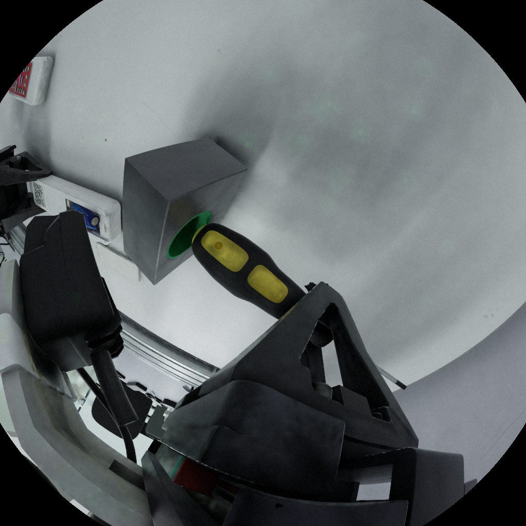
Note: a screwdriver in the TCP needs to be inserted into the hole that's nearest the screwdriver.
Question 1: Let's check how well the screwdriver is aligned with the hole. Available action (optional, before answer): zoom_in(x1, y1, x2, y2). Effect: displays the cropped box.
zoom_in(100, 150, 280, 330)
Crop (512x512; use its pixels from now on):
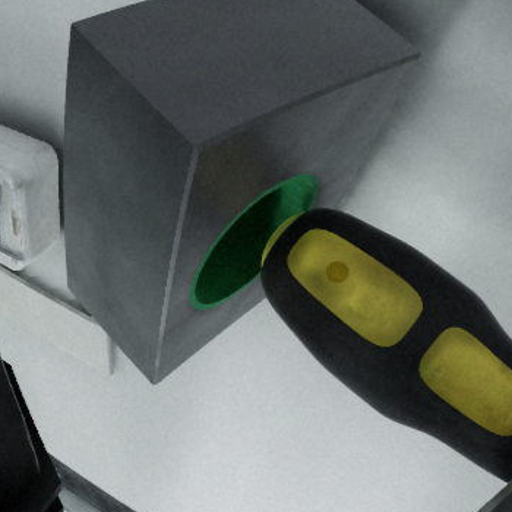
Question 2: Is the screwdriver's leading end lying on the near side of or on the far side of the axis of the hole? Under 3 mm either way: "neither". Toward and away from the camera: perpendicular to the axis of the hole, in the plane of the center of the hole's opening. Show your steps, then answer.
Leading end at [277, 234], hole at [255, 243]
Gap along the axis ≈ 0.2 mm
Pushed straight in, it lands at [276, 234]
Its miss has a component of 8.8 px to the far side
Scale that way ≈ 1.81 px/mm
Offset = 8.8 / 1.81 = 4.9 mm
Final answer: Far side
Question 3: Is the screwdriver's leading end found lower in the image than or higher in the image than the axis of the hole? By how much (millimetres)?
Higher, 3.6 mm
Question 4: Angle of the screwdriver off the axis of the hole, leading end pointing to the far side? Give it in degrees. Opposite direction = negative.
+1
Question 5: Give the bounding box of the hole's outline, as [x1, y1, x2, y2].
[195, 179, 313, 304]
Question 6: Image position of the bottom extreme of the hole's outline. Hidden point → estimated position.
[200, 304]
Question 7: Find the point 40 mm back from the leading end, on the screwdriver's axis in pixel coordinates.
[458, 377]
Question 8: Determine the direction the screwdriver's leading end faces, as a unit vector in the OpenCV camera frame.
[-0.79, -0.61, 0.00]
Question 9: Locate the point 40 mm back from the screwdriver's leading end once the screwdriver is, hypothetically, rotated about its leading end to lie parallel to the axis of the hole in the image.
[446, 391]
